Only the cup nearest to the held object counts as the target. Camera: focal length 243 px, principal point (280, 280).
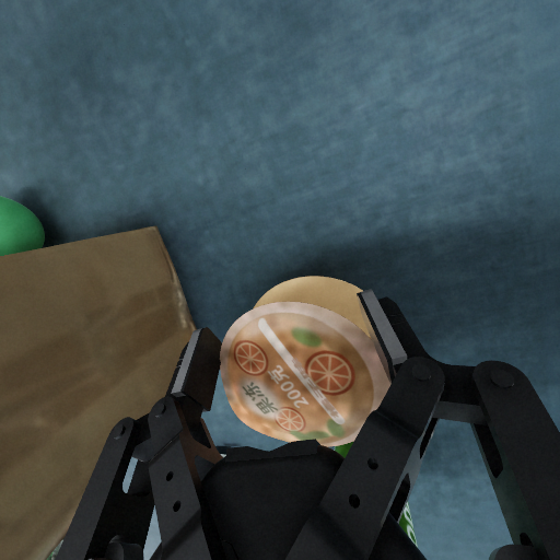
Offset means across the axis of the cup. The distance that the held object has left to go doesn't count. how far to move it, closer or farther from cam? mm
closer, 6.1 mm
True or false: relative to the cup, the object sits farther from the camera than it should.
True
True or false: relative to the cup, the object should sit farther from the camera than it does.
False
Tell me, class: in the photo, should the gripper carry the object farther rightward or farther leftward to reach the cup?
It should carry it farther rightward.
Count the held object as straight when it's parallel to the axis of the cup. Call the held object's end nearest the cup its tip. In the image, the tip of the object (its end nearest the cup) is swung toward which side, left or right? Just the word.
right
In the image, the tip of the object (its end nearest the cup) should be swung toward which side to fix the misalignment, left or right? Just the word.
left
